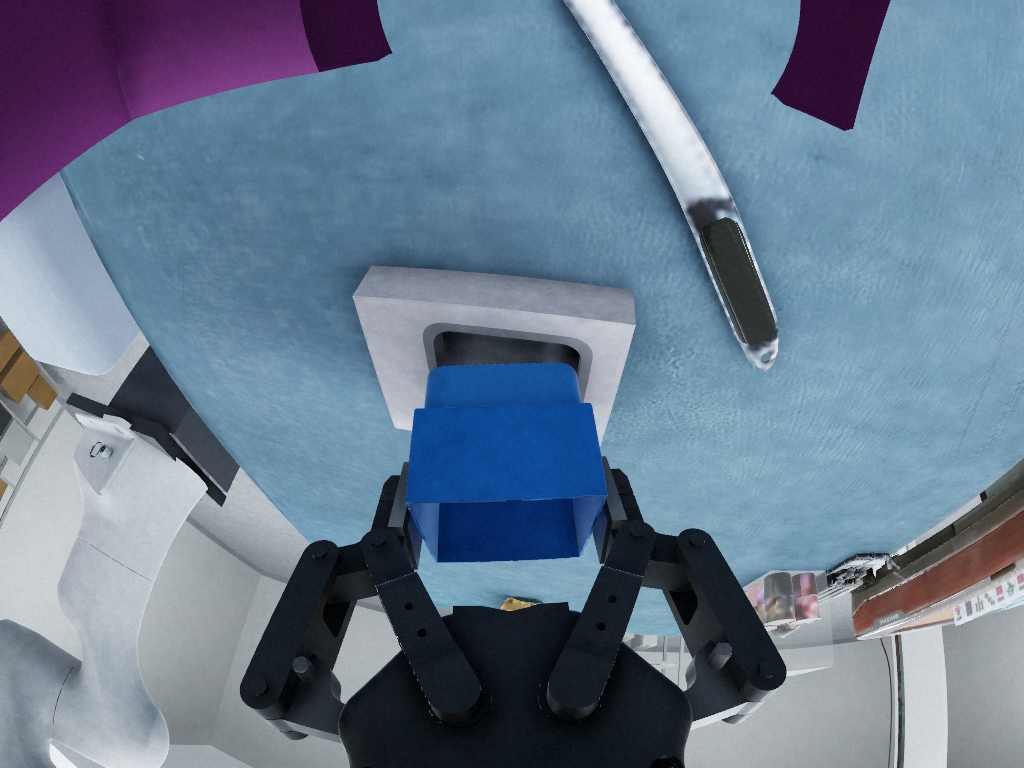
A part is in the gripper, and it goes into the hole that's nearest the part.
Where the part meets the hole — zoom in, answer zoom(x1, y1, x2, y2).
zoom(340, 280, 650, 590)
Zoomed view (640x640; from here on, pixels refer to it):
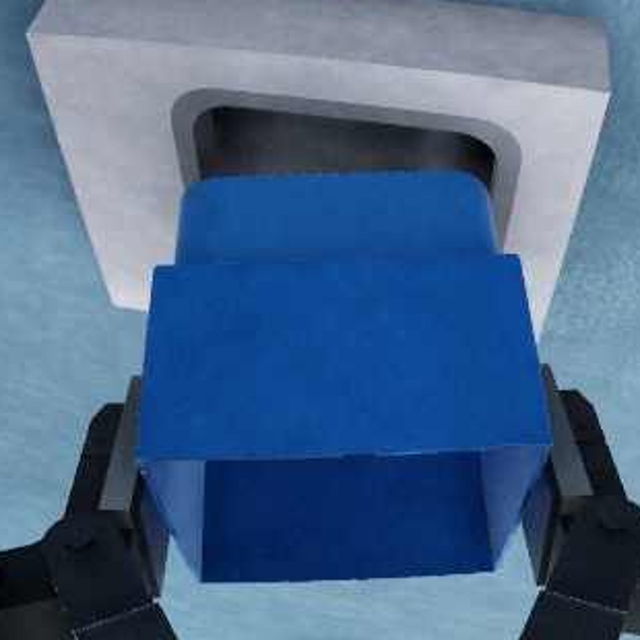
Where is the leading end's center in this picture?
(335, 268)
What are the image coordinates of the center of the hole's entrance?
(342, 221)
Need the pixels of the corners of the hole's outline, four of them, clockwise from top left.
(187, 101), (503, 137), (470, 318), (219, 284)
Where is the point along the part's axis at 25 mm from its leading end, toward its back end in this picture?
(339, 372)
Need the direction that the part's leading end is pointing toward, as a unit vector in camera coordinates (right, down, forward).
[-0.04, -0.76, 0.64]
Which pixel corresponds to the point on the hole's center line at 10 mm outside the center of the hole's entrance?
(334, 258)
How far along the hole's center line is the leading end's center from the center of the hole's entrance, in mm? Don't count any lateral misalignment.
10 mm
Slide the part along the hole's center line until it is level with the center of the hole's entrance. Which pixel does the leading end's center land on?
(344, 229)
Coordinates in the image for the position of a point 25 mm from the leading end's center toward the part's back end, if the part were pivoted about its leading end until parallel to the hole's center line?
(313, 371)
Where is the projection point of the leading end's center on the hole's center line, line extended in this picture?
(334, 260)
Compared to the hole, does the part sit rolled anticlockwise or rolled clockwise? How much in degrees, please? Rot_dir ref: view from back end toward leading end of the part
0°
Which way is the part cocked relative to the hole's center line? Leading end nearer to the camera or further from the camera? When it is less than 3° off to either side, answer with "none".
none
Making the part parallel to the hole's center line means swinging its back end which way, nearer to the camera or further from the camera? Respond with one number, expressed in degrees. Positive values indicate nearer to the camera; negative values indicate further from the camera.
-2
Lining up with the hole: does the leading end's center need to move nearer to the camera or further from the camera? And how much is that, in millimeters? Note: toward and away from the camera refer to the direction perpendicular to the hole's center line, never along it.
3 mm nearer
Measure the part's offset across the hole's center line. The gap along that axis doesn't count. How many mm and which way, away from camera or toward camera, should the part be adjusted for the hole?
3 mm toward the camera.
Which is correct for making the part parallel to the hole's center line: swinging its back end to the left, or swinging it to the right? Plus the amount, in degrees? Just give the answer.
11° left
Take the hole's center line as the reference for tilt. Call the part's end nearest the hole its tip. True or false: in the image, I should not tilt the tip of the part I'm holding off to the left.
True
